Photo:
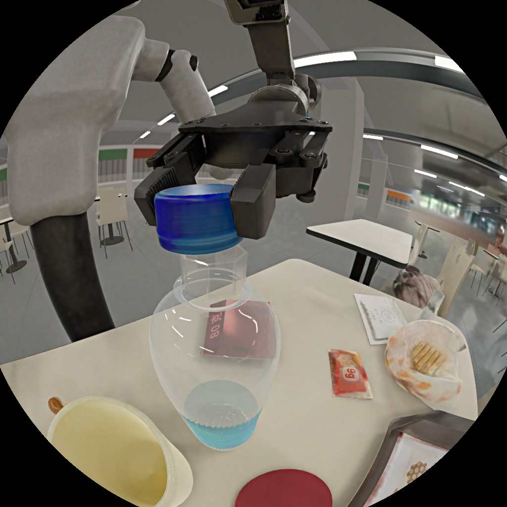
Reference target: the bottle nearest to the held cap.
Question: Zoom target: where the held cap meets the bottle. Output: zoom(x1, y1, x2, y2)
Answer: zoom(110, 150, 290, 330)
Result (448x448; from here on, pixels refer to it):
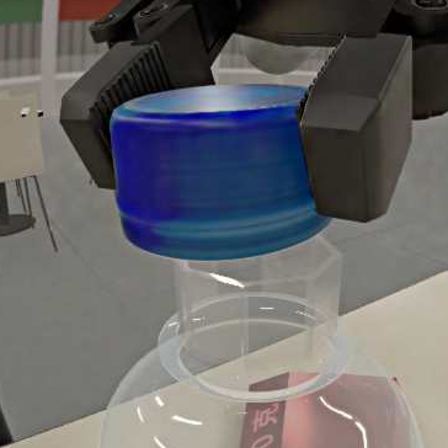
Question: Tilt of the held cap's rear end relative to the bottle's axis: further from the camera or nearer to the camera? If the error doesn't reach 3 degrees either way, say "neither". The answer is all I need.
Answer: Nearer
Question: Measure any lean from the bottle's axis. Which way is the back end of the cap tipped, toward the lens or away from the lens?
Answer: Toward the lens
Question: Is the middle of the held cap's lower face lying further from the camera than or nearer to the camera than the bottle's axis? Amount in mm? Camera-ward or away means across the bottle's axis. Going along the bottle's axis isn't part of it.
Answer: 0 mm
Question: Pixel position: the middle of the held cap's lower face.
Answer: (228, 212)
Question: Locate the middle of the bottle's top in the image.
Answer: (255, 249)
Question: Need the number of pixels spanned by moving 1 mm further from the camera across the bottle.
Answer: 2.4
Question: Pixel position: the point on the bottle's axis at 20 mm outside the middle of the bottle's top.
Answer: (259, 116)
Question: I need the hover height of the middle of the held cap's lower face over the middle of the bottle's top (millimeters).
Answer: 6 mm
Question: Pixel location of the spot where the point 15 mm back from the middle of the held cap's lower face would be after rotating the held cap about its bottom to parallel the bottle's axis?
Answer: (230, 109)
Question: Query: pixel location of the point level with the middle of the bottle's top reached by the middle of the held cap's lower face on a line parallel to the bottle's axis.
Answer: (228, 250)
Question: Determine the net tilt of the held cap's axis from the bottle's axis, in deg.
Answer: 6.3 degrees
